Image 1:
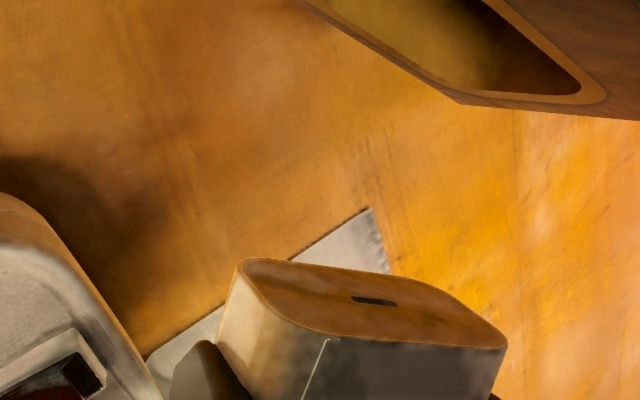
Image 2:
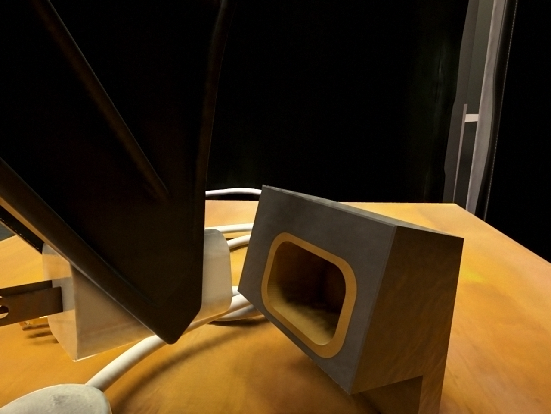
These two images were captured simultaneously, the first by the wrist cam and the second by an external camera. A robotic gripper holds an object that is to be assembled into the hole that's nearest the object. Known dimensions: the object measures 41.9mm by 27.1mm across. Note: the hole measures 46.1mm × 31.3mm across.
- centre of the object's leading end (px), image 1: [374, 301]
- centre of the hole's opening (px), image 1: [454, 45]
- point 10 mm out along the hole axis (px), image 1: [437, 101]
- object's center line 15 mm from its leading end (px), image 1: [345, 387]
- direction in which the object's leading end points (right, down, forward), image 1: [0.29, -0.94, -0.20]
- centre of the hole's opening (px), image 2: [301, 288]
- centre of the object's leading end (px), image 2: [197, 266]
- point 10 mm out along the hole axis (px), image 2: [281, 288]
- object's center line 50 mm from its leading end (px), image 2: [16, 303]
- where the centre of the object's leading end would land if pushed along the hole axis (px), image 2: [294, 270]
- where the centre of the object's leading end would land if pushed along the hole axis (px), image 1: [458, 29]
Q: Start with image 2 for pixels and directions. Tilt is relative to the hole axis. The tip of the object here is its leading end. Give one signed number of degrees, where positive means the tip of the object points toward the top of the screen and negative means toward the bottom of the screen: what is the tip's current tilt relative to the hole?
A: 12.6
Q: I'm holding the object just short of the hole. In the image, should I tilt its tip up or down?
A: Down
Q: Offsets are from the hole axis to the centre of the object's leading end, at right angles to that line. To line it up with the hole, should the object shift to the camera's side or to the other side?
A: the camera's side
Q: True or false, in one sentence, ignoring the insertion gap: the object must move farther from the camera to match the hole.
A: False, it must not move farther from the camera.
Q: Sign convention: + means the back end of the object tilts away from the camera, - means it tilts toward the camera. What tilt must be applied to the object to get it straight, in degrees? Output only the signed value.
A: +5.5
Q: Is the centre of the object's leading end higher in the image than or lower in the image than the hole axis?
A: higher
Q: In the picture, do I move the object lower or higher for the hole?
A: Move it lower in the picture.
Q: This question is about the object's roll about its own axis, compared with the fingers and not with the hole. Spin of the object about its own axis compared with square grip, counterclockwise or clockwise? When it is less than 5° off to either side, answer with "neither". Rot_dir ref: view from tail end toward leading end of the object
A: neither
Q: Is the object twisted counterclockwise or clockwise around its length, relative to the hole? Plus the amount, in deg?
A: counterclockwise, 14.4°
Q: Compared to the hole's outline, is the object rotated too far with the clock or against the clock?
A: against
